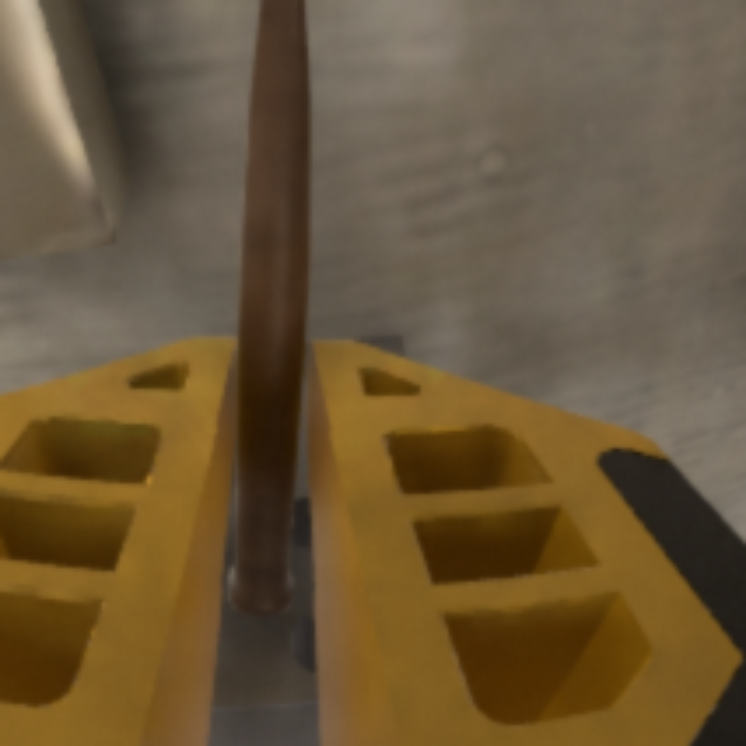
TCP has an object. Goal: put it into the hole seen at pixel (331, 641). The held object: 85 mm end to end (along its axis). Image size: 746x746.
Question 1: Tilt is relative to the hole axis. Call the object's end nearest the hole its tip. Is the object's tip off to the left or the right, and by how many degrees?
The left, 4°
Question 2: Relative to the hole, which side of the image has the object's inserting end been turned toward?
Left
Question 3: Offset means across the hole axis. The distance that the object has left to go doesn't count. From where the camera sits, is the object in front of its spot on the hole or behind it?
behind
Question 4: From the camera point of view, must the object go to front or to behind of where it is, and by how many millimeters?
To front, 4 mm
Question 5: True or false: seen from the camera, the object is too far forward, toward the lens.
False
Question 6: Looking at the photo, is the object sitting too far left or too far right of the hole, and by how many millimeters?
Too far left, 9 mm
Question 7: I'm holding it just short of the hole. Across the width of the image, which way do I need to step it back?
To the right.
